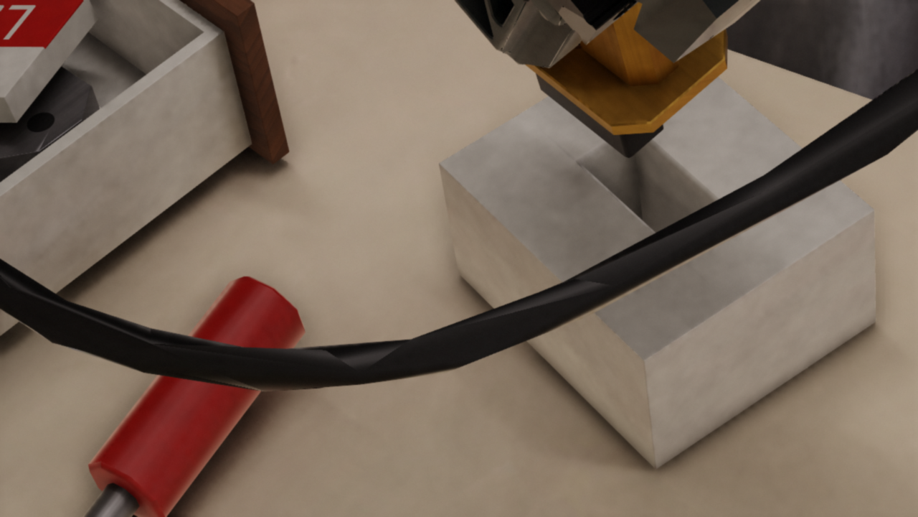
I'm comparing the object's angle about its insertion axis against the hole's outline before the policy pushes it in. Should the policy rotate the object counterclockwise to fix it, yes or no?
No.
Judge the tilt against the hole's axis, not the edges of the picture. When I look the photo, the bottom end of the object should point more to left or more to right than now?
left
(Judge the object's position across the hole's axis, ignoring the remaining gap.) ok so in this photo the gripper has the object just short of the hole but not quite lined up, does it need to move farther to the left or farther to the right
farther to the right
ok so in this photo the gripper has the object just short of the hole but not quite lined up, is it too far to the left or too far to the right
too far to the left
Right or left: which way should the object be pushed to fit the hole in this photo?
It should be pushed to the right.
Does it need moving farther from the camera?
No.
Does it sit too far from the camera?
Yes.
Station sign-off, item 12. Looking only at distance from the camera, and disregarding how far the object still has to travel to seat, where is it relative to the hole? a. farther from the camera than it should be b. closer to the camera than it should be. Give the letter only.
a
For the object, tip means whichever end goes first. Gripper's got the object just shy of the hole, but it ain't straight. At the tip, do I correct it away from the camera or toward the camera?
Toward
